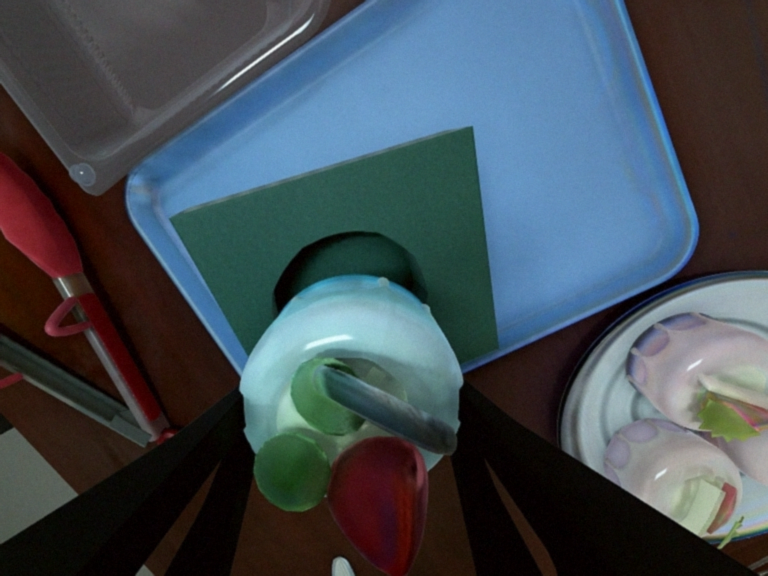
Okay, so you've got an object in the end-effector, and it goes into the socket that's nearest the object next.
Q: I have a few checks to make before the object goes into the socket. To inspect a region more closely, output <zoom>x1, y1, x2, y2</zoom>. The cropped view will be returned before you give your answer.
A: <zoom>10, 106, 480, 576</zoom>
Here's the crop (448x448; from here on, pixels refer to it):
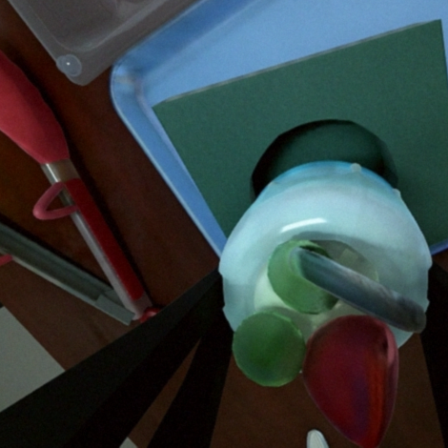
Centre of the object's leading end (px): x=330, y=238
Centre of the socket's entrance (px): x=328, y=192
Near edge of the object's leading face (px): x=303, y=163
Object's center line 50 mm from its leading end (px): x=325, y=341
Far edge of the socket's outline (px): x=348, y=249
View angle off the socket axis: 28°
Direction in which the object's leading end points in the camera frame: [-0.06, -0.31, 0.95]
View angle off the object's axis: 30°
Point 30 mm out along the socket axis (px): x=343, y=227
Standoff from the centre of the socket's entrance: 22 mm
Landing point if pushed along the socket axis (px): x=321, y=212
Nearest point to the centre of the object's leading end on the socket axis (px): x=338, y=216

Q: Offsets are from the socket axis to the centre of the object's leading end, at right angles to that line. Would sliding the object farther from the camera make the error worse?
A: Yes

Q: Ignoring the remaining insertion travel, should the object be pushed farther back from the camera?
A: No.

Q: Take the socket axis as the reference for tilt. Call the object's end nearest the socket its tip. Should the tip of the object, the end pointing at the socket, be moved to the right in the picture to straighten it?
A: No

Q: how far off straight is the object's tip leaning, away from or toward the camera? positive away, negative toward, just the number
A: +8°

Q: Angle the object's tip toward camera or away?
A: toward
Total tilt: 13°
